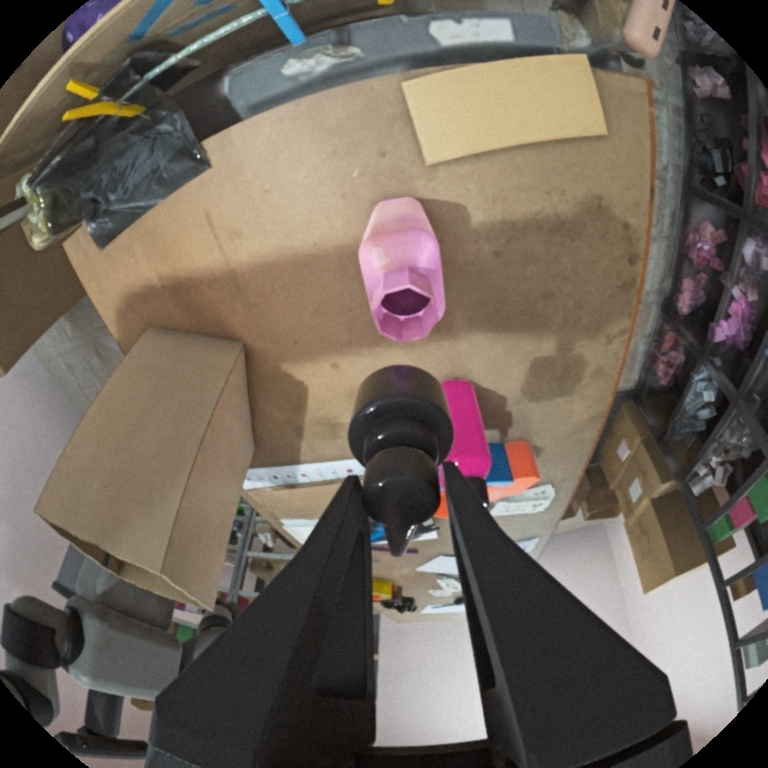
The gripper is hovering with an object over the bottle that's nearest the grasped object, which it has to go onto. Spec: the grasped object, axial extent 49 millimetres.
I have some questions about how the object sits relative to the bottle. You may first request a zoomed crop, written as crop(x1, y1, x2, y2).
crop(200, 210, 640, 650)
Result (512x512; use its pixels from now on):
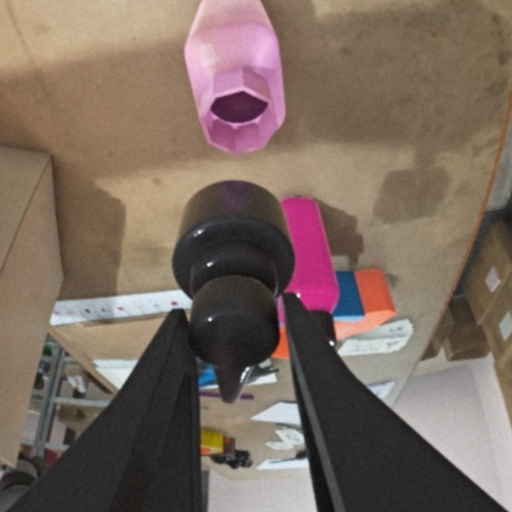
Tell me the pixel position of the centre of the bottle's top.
(239, 122)
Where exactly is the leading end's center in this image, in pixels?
(233, 229)
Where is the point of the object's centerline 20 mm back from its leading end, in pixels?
(233, 266)
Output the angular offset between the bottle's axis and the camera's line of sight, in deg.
30.4
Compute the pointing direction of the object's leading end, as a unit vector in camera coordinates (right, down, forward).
[0.04, -0.47, 0.88]
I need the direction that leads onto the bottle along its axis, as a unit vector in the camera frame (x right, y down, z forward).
[0.03, -0.67, 0.74]
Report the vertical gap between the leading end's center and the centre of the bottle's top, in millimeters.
37.0
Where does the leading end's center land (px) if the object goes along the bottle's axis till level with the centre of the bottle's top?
(232, 161)
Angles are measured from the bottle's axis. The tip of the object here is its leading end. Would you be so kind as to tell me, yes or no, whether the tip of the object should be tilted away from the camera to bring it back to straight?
No
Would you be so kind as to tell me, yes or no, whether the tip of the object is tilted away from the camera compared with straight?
Yes
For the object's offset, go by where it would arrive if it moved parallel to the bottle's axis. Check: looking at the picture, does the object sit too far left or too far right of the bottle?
Too far left
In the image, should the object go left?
No
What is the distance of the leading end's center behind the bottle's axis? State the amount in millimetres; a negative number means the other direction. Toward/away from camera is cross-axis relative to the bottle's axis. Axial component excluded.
17.9
